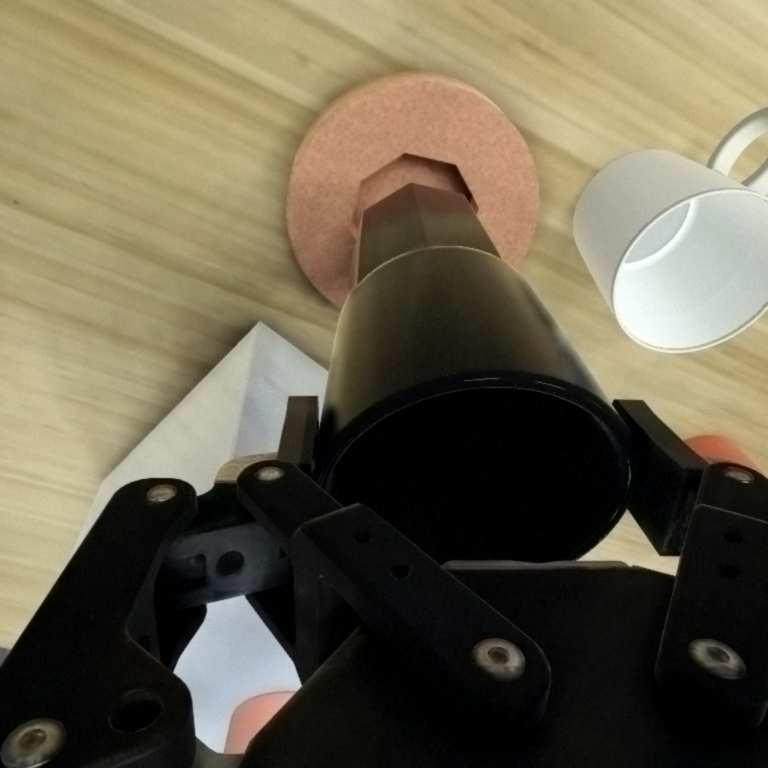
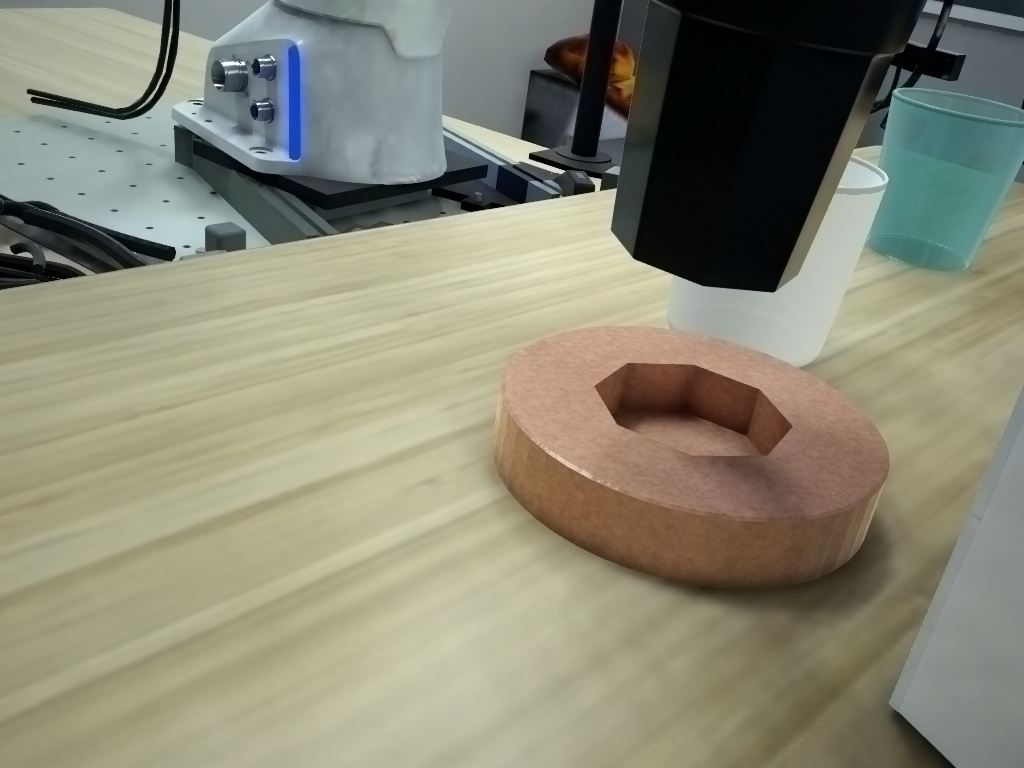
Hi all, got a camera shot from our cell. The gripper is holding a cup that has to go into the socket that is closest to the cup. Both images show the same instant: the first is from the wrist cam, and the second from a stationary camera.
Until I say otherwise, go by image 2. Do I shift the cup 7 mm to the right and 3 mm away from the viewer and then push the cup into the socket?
No. Swing the cup's back end 3° to the left, pivoting on its leading end. Then make that move, and push it straight in.
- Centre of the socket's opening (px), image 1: (413, 219)
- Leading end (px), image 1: (418, 247)
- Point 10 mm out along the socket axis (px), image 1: (415, 227)
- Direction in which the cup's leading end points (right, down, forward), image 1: [-0.06, -0.63, 0.78]
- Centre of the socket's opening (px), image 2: (692, 405)
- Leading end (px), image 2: (703, 253)
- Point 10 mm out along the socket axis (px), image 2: (699, 377)
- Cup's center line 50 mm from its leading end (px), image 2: (756, 73)
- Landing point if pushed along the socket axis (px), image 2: (667, 403)
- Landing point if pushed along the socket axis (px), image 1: (407, 203)
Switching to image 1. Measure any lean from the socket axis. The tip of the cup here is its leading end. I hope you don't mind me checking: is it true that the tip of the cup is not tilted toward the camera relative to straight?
No
